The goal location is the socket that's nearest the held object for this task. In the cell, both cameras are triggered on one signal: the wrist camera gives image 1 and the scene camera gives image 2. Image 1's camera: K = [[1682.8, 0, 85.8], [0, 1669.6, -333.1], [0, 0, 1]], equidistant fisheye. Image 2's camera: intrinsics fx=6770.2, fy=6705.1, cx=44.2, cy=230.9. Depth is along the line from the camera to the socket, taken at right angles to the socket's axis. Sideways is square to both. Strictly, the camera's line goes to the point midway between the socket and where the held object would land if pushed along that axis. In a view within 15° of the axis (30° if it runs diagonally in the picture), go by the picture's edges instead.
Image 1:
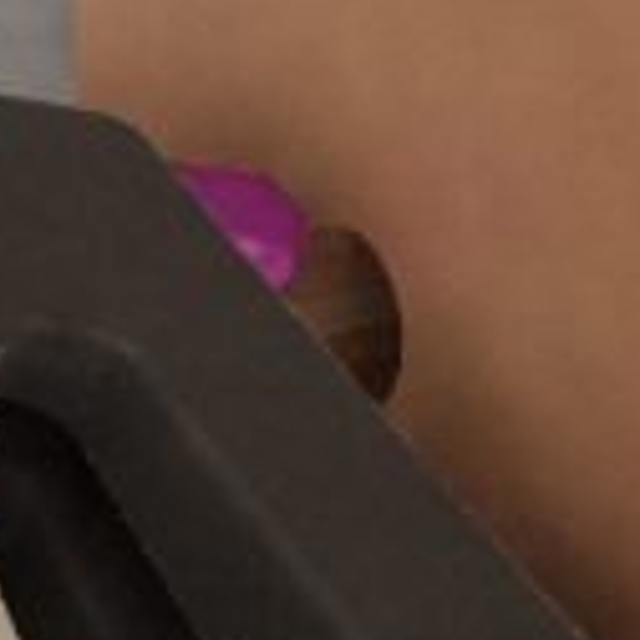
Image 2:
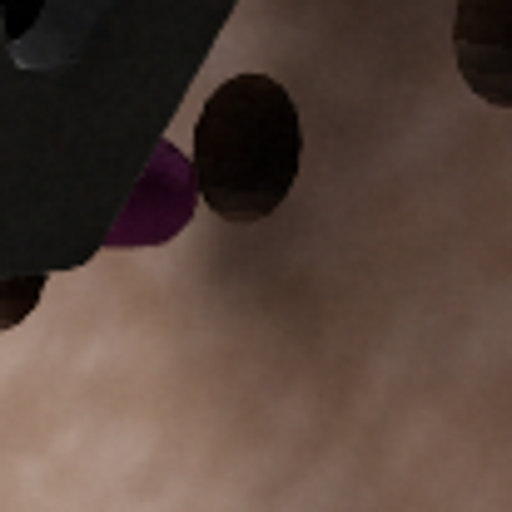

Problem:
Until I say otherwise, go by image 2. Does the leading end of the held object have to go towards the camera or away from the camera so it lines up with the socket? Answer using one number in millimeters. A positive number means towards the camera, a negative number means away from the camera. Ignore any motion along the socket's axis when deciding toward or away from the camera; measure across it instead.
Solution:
3
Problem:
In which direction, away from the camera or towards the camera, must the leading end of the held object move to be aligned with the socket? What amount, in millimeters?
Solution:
3 mm towards
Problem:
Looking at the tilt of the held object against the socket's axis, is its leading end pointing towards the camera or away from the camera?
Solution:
Towards
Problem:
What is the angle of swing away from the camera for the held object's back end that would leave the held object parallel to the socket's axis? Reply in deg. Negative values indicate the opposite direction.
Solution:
-9
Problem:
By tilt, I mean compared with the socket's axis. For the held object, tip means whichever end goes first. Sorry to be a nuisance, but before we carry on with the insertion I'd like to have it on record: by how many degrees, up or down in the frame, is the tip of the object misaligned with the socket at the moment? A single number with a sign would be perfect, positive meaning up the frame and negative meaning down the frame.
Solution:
+4°
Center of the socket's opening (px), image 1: [345, 318]
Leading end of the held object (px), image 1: [277, 241]
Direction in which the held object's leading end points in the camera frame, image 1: [0.89, 0.17, 0.42]
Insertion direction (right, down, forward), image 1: [0.90, 0.01, 0.43]
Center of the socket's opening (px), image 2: [246, 148]
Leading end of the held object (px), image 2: [174, 191]
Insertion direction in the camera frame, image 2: [0.72, 0.08, 0.69]
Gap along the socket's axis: 3 mm
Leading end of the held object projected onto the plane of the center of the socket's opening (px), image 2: [206, 195]
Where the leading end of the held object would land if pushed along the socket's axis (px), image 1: [327, 231]
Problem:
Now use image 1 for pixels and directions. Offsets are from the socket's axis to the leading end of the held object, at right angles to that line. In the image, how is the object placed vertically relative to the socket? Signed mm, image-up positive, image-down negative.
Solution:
+4 mm
